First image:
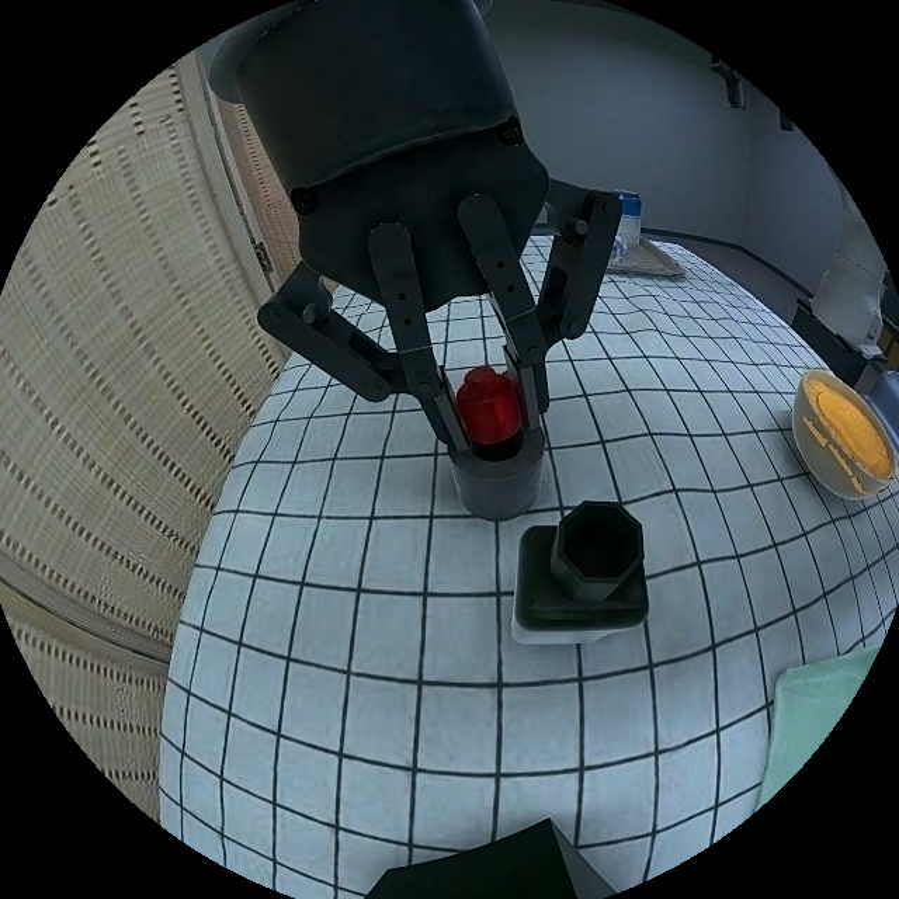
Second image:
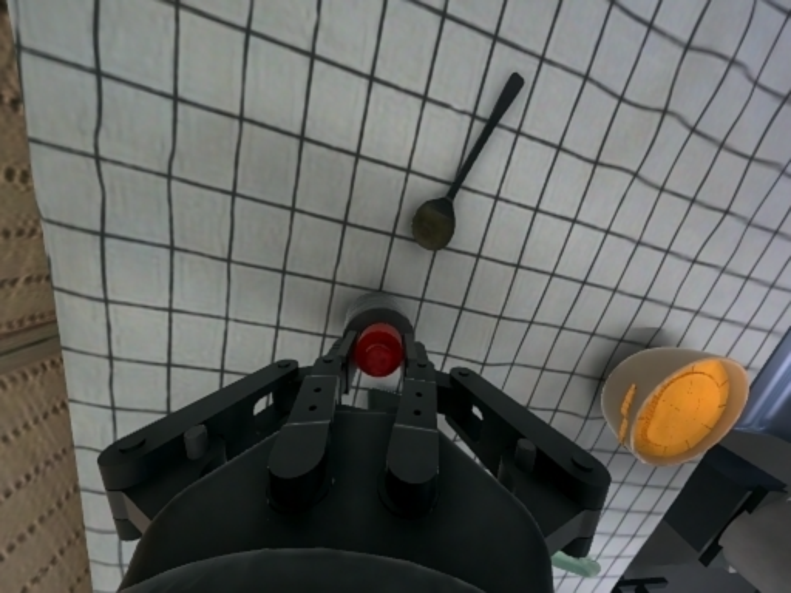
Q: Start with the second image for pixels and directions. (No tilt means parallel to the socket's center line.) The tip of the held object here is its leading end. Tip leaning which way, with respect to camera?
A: Away from the camera.
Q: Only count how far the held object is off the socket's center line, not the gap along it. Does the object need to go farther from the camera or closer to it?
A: Farther from the camera, by 3 mm.
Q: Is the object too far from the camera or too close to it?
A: Too close to the camera, by 3 mm.
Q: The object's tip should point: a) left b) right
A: a
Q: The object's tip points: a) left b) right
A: b
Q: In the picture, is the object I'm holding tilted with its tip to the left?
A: No
